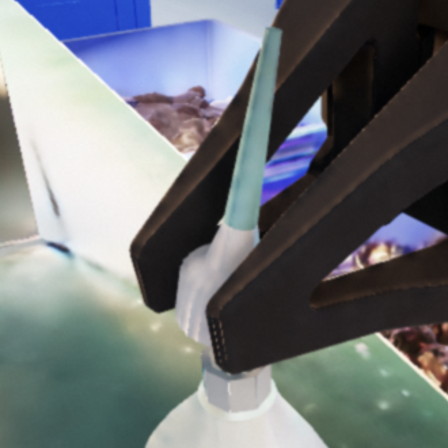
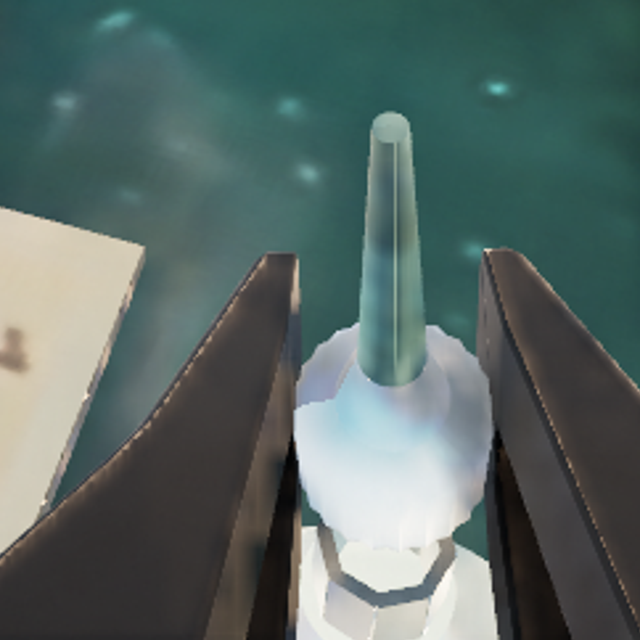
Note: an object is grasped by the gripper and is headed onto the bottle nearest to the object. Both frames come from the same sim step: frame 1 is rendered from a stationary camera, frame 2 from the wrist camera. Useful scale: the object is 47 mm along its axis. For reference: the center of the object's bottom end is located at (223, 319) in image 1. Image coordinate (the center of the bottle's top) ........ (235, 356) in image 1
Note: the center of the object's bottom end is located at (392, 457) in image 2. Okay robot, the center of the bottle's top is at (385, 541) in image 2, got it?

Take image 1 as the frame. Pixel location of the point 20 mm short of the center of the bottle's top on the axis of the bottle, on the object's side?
(231, 260)
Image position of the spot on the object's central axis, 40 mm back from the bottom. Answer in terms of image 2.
(390, 191)
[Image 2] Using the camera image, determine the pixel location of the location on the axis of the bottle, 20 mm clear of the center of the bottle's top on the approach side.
(409, 412)
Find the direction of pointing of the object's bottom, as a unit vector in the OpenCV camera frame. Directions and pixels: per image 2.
[0.05, 0.62, 0.78]
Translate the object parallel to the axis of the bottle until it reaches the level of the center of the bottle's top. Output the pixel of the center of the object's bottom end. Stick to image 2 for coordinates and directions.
(382, 515)
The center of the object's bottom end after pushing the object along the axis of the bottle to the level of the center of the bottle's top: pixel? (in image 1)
(226, 363)
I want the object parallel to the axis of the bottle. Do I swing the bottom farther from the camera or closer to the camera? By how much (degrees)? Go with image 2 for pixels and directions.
closer, 9°
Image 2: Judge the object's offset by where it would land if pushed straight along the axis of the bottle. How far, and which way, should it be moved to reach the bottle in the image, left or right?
0.7 mm right
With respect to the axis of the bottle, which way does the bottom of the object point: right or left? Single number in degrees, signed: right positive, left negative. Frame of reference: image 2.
4
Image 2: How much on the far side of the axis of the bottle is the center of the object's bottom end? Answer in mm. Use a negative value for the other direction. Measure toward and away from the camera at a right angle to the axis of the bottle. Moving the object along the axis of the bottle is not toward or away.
2.4
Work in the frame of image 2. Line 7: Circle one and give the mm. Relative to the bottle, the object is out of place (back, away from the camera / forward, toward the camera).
Back, away from the camera, 2.4 mm
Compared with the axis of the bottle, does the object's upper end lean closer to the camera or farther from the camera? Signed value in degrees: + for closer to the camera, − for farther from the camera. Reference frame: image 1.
-1
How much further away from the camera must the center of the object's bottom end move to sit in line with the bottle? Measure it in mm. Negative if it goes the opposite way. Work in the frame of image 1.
1.7
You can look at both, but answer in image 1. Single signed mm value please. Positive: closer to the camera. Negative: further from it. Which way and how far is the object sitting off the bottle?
1.7
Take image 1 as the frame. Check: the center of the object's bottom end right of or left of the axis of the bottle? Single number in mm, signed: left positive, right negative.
1.7
